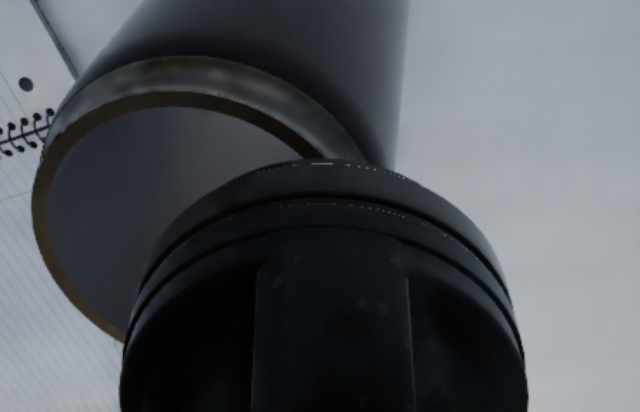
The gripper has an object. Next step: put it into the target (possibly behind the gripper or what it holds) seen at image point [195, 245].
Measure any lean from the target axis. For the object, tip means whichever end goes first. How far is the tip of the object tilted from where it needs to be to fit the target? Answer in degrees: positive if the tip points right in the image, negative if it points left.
-7°

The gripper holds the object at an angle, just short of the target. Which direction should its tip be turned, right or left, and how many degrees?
Right, 7 degrees

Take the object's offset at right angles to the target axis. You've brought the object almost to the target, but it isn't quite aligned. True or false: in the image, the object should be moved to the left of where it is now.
True

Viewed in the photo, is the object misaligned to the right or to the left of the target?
Right

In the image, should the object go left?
Yes
